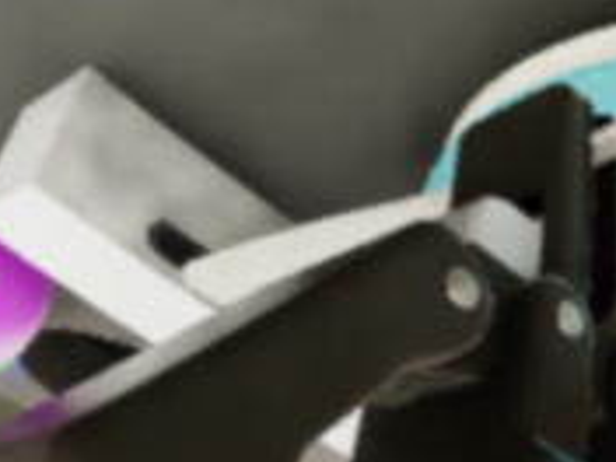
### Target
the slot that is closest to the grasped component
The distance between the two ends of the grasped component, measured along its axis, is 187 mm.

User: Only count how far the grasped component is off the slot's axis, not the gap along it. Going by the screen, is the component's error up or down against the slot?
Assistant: The error is down on the screen.
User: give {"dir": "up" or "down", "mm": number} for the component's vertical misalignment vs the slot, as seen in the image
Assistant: {"dir": "down", "mm": 5.9}
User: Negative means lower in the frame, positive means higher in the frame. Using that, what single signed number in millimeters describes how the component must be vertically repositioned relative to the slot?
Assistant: +5.9 mm
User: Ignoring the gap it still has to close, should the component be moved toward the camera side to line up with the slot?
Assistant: No
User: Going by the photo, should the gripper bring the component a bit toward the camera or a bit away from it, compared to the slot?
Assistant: A bit away from the camera, 2.8 mm.
